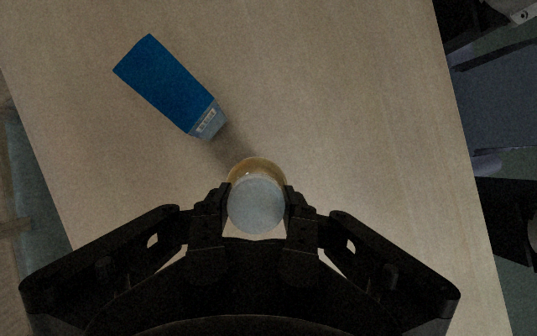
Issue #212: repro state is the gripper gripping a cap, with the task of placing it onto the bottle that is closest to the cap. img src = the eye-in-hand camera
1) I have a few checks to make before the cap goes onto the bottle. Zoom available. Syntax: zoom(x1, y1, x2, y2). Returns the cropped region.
zoom(190, 140, 300, 250)
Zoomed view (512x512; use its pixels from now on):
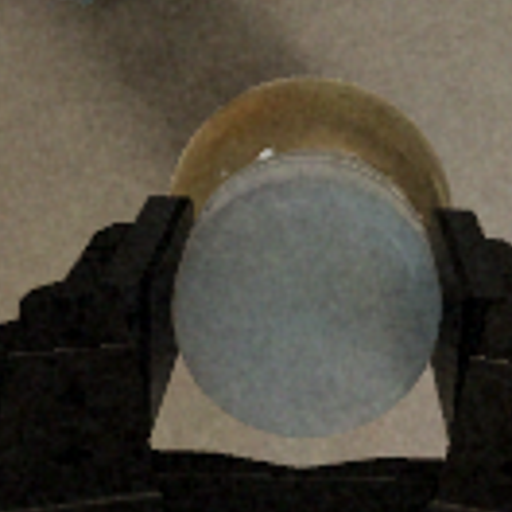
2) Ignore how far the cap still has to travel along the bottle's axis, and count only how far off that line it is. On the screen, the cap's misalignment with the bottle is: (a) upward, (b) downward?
(b) downward
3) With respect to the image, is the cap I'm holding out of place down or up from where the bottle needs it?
down
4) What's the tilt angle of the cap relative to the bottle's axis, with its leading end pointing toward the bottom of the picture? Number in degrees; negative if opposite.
-7
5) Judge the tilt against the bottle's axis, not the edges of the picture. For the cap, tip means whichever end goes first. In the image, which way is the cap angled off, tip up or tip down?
Tip up
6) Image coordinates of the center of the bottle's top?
[329, 257]
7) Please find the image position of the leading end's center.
[308, 272]
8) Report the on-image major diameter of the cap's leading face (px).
248 px
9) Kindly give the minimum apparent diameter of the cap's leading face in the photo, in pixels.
239 px
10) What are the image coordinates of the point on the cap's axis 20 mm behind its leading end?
[307, 314]
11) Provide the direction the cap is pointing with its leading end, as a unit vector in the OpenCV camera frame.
[-0.05, -0.16, 0.99]
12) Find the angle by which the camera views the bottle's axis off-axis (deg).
11 degrees
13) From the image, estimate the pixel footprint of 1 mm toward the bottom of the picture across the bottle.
5.8
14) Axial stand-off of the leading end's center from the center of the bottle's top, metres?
Unclear from nearly end-on: roughly 0.000 to 0.009 m. A side view would settle it.
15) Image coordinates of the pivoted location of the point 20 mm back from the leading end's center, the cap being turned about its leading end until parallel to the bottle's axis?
[317, 298]
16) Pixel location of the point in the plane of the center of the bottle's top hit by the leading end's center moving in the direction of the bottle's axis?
[306, 266]
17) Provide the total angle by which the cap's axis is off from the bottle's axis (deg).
8 degrees
